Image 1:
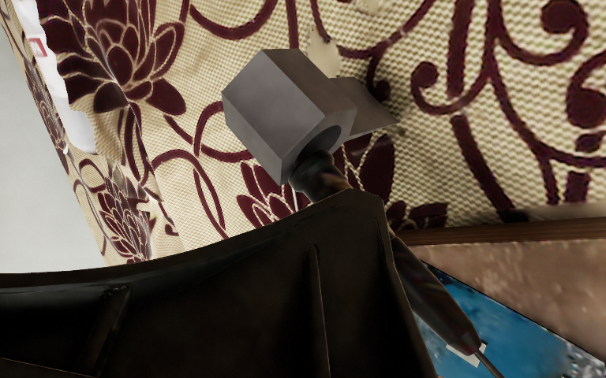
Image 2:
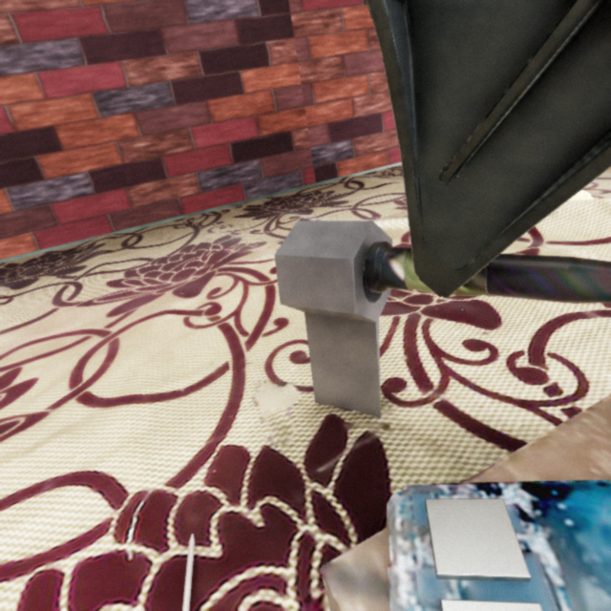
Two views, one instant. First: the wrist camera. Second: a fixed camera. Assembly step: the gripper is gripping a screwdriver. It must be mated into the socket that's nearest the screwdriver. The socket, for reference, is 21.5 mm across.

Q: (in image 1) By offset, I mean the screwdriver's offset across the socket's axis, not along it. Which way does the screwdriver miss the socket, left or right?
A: left
